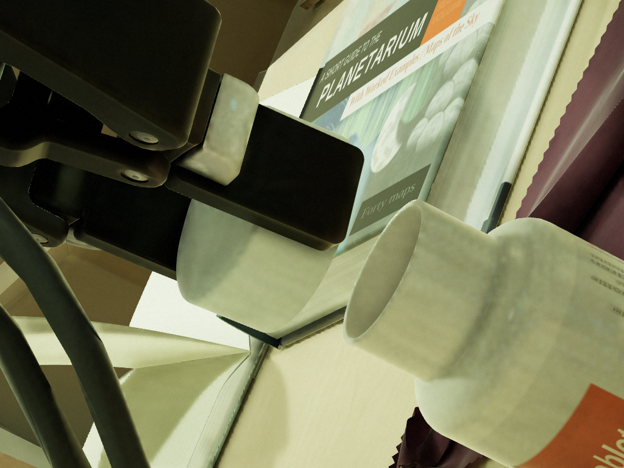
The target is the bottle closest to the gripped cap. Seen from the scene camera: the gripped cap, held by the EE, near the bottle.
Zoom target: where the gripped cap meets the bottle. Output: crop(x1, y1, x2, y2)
crop(170, 90, 520, 440)
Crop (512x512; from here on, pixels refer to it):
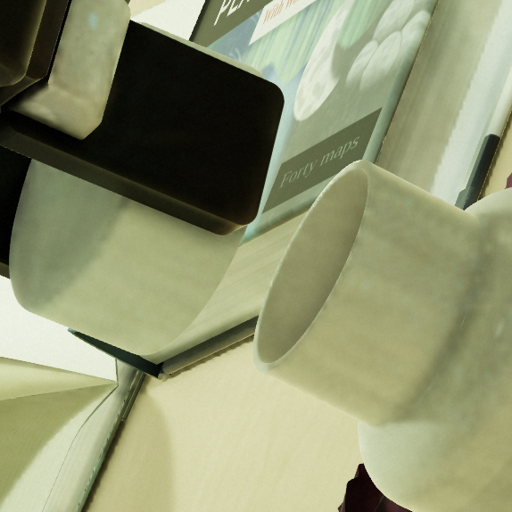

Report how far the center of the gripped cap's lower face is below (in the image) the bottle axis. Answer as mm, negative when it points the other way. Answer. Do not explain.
0.7

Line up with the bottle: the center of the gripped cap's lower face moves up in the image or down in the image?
Up

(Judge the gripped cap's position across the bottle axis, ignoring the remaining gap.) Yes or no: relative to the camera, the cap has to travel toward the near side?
Yes

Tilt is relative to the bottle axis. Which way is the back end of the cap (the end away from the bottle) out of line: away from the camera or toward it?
Toward it

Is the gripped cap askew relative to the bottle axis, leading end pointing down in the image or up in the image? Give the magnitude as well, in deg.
Up, 4.4 degrees

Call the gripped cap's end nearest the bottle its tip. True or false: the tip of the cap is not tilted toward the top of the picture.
False
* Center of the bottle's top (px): (311, 264)
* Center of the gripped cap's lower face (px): (192, 210)
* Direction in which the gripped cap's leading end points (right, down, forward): [0.86, 0.35, 0.36]
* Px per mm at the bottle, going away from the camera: 1.8
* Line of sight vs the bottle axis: 74.7 degrees
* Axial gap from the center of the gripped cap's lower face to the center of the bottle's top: 18.7 mm
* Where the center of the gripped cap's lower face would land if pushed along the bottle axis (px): (305, 267)
